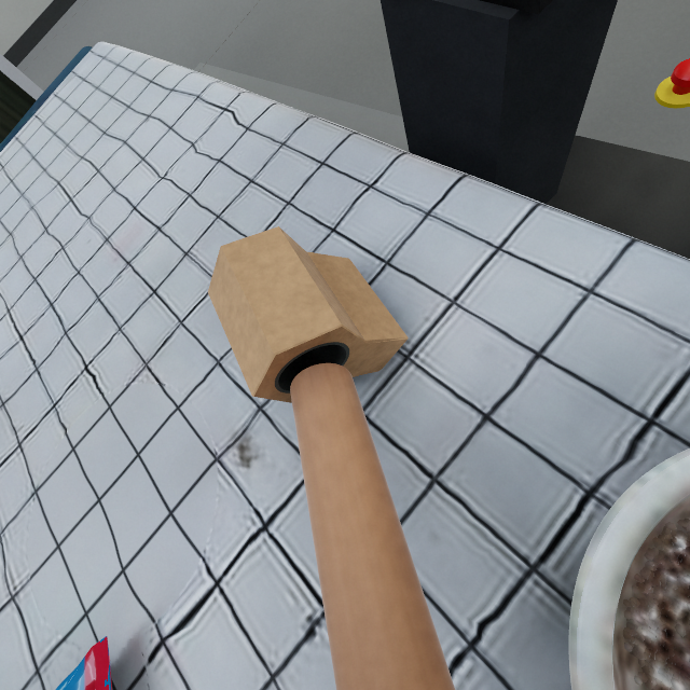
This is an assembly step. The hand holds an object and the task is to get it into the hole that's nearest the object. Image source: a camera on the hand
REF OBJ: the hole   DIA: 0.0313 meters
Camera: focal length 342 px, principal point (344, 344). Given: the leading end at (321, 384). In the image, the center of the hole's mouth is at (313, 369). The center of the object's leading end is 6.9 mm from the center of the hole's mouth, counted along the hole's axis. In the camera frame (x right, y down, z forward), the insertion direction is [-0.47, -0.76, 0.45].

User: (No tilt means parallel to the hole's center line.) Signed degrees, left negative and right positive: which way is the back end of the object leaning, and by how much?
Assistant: -12°
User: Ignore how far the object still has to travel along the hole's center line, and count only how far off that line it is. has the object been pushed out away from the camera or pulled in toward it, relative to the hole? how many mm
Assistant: pushed out away from the camera, 2.1 mm
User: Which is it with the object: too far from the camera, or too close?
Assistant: Too far from the camera, 2.1 mm.
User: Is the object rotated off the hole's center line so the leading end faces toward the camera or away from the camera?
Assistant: away
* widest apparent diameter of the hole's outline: 75 px
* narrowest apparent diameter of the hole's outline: 32 px
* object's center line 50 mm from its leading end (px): (350, 504)
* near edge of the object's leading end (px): (313, 364)
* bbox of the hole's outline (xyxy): [278, 344, 346, 390]
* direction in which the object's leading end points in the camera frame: [-0.23, -0.68, 0.69]
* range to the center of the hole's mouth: 14.5 cm
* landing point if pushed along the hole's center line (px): (314, 371)
